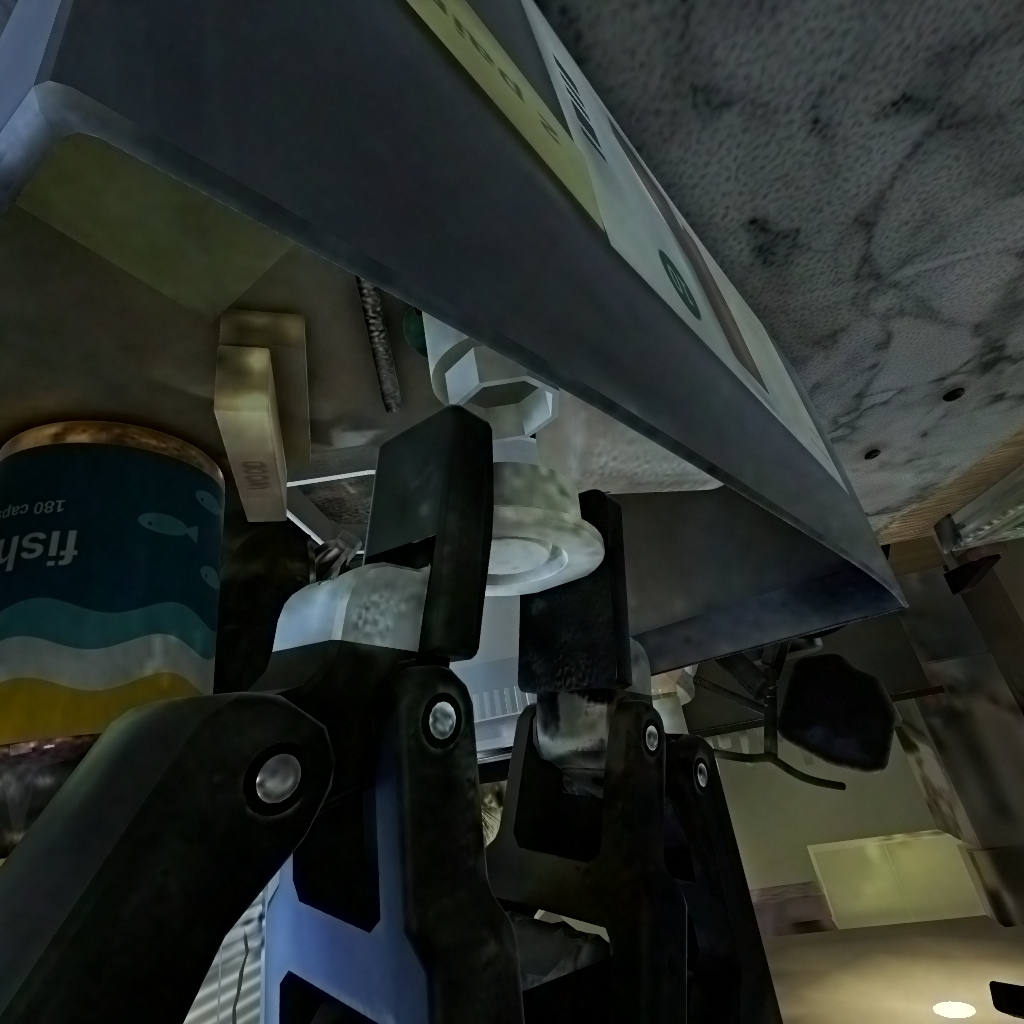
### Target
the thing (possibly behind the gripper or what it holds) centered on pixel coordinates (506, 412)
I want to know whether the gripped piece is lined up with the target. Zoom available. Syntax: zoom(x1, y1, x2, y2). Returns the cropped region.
zoom(340, 280, 650, 590)
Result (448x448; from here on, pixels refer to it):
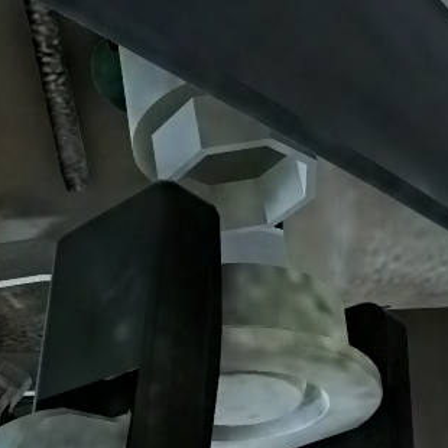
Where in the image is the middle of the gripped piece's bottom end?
(233, 321)
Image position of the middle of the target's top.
(239, 192)
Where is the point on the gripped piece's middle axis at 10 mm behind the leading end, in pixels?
(236, 393)
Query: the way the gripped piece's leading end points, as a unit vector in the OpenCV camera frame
[-0.05, -0.89, 0.46]
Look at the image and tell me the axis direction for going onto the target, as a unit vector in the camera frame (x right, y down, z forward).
[-0.17, -0.90, 0.41]
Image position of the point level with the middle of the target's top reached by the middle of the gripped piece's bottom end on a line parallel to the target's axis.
(211, 193)
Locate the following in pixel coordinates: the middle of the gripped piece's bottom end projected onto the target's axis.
(264, 318)
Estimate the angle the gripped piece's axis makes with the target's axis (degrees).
7°
